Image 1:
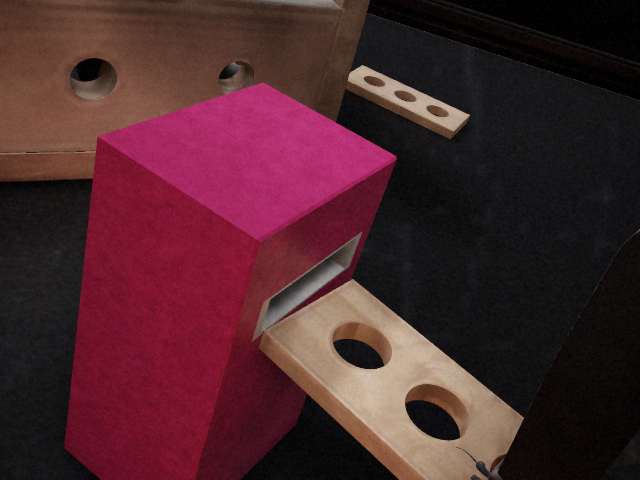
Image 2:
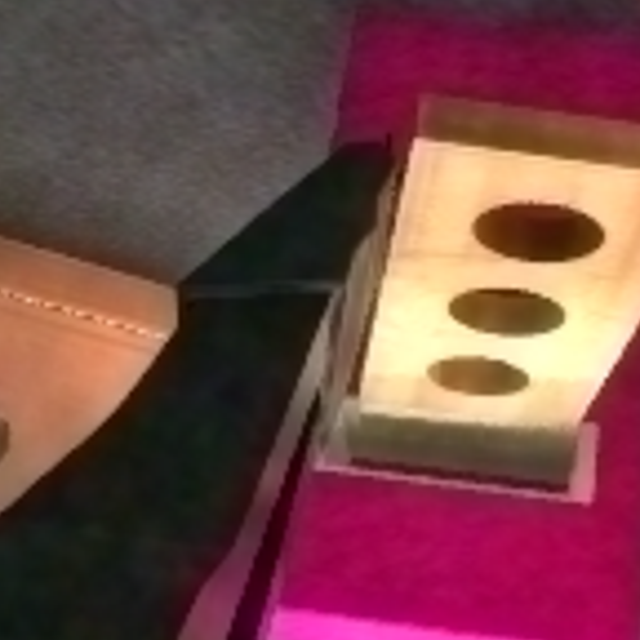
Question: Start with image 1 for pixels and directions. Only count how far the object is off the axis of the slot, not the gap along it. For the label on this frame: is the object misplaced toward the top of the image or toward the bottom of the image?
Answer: Bottom
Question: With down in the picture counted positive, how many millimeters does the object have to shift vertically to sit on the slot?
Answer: -5.4 mm
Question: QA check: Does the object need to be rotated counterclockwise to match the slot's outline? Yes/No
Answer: No
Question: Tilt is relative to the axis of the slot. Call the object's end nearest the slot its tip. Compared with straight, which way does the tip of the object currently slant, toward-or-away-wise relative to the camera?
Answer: Away from the camera
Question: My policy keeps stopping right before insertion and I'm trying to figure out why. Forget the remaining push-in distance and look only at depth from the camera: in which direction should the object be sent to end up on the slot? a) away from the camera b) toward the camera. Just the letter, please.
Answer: b
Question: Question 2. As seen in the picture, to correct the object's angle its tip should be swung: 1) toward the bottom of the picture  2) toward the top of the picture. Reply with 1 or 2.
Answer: 1
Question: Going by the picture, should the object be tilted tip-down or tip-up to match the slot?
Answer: tip-down
